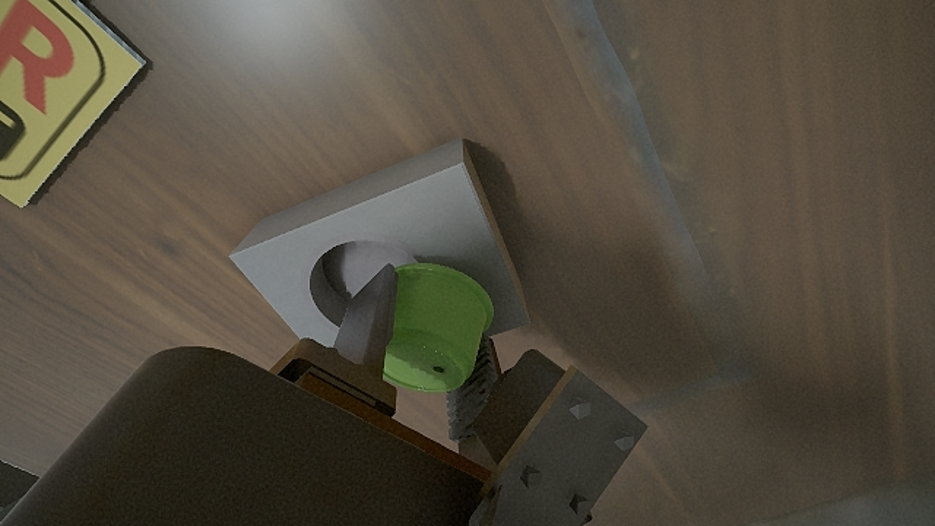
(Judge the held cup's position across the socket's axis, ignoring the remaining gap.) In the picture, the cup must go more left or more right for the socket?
More left

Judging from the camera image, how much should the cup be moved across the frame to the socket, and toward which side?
28 mm toward the left

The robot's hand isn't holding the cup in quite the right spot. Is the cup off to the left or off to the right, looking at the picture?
It's off to the right.

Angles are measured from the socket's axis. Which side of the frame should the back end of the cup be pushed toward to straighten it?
Right

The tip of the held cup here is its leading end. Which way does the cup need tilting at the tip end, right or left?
Left

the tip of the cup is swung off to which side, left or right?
right

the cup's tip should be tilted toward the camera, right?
no

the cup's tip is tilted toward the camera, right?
yes
